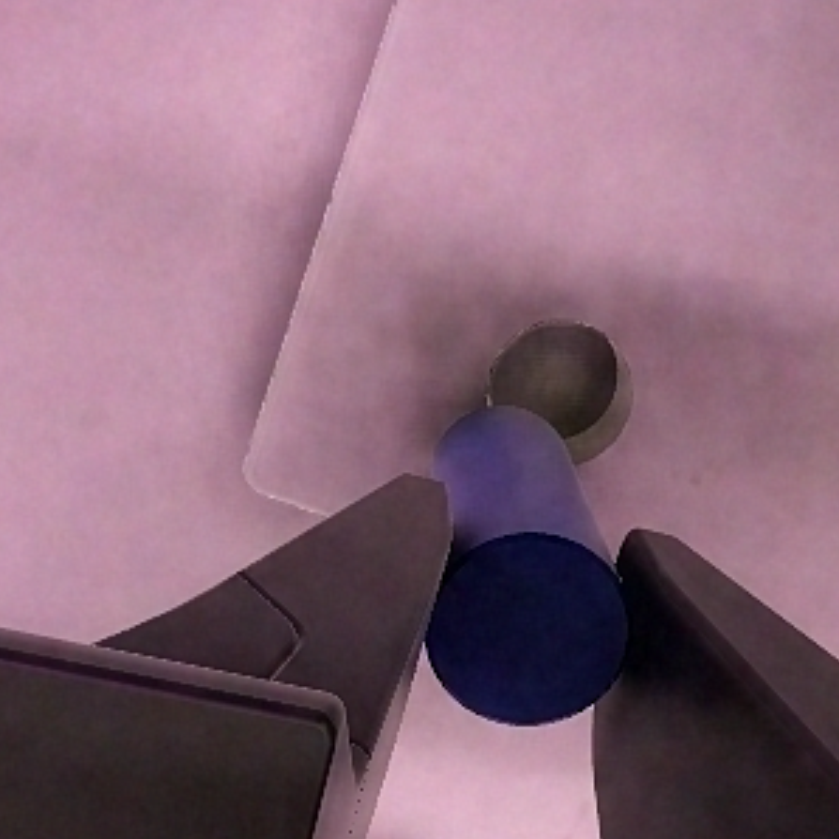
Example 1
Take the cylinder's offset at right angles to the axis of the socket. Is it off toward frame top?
No
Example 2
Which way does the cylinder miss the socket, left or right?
left
